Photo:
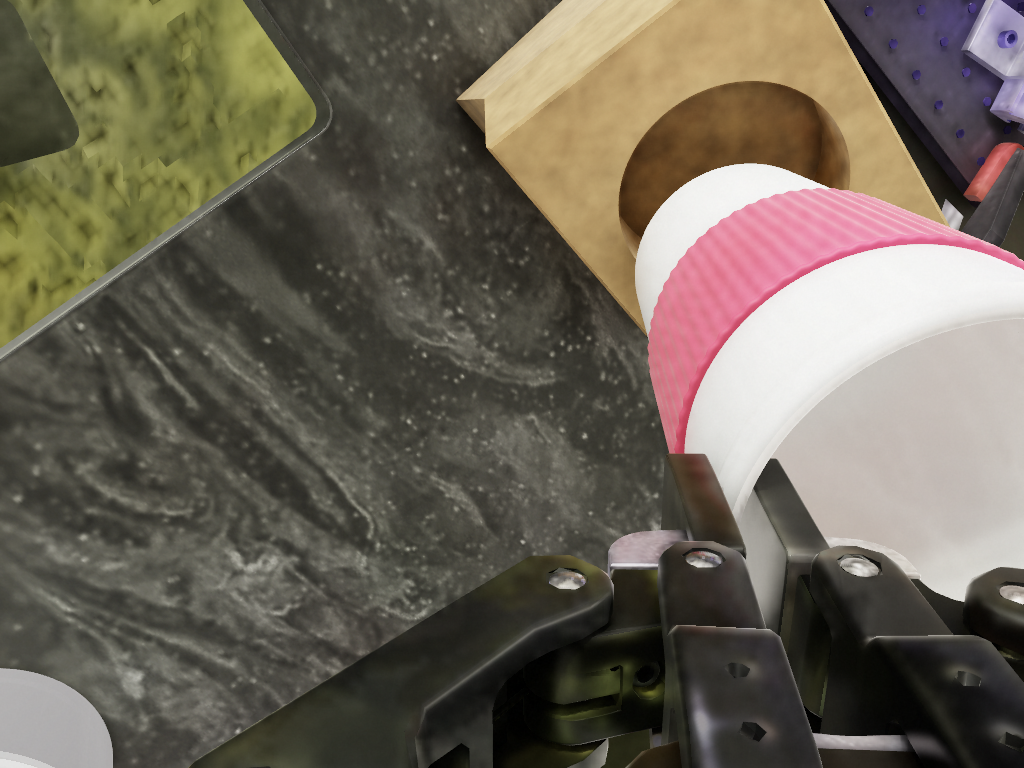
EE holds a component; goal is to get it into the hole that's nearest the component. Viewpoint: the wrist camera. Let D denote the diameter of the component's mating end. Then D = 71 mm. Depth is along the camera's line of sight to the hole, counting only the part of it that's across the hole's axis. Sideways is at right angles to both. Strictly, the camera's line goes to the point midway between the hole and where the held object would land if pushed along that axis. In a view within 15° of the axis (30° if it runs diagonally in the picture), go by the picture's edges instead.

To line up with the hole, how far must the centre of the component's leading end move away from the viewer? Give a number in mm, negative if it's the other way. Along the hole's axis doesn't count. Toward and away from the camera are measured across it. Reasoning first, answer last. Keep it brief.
Leading end at [737, 266], hole at [733, 196]
Gap along the axis ≈ 7.3 mm
Pushed straight in, it lands at [731, 256]
Its miss has a component of 51.8 px away from the viewer
Scale that way ≈ 2.66 px/mm
Offset = 51.8 / 2.66 = 19.5 mm
Answer: -19.5
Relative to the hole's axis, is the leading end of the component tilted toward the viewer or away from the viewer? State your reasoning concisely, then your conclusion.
If it were straight, the component would be seen about 32° from end-on
It's seen about 23° from end-on
Its back end leans 32 - 23 = 9° toward the viewer, so its leading end points away from the viewer
Answer: away
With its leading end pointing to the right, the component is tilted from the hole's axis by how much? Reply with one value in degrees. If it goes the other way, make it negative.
-6
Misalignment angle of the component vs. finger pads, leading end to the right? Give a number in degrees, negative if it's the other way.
-4
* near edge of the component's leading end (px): [689, 180]
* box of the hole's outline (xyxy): [618, 81, 849, 296]
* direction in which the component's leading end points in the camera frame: [-0.03, -0.41, 0.91]
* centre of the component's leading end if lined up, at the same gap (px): [739, 206]
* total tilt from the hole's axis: 11°
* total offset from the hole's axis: 21.4 mm
